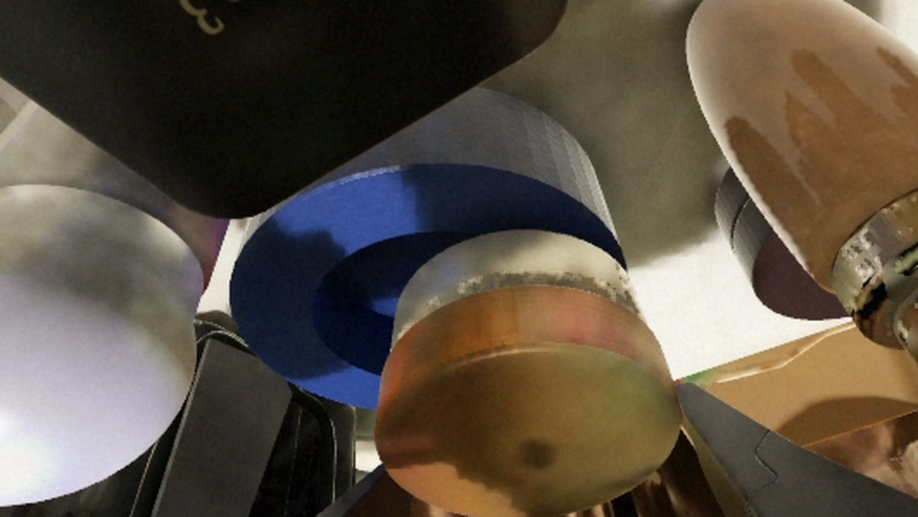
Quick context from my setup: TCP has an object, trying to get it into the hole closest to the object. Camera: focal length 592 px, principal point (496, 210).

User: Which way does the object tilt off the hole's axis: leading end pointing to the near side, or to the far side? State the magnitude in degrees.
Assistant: Far side, 6.9°

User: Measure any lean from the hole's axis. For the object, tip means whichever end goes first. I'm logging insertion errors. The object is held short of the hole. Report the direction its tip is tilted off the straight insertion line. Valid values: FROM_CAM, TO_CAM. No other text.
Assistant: FROM_CAM

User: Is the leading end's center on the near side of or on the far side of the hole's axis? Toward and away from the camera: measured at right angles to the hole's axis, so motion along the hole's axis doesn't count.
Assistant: Near side

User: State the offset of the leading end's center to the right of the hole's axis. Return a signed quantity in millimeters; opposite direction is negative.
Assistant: +23

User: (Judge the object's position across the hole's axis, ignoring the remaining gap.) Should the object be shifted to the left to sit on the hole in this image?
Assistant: Yes
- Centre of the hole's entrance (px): (436, 316)
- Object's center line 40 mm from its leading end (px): (530, 452)
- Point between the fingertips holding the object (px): (540, 432)
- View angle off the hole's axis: 53.0°
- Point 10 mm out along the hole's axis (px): (437, 344)
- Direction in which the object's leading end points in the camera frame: [-0.05, -0.59, 0.81]
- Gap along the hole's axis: 9 mm
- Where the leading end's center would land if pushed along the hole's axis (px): (513, 297)
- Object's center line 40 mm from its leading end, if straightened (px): (537, 461)
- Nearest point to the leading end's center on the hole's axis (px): (437, 341)
